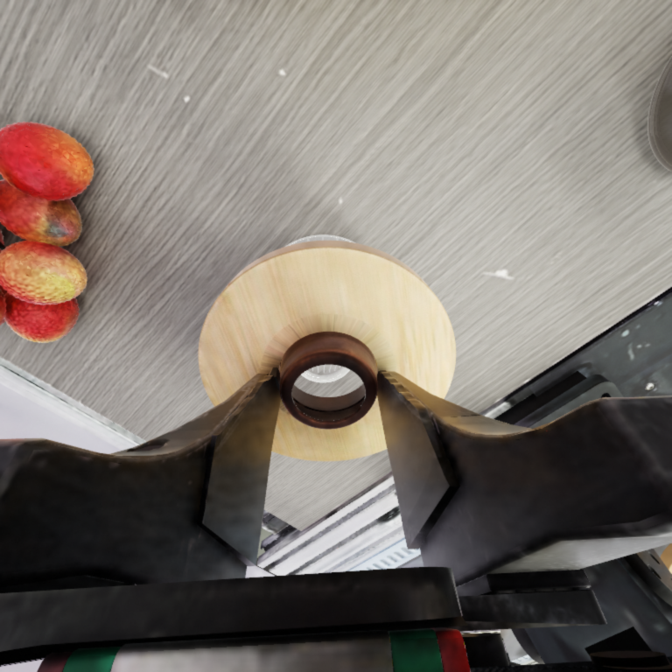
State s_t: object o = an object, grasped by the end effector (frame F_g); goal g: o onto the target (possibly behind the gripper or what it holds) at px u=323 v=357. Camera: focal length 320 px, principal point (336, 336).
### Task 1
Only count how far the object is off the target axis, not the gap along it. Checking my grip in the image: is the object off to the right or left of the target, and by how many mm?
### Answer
Right, 3 mm
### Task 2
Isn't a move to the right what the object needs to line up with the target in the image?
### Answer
No
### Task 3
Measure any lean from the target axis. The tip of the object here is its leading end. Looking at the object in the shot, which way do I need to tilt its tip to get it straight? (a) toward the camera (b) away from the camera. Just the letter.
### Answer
b
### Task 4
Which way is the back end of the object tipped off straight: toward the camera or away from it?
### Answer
The back end is tipped away from the camera.
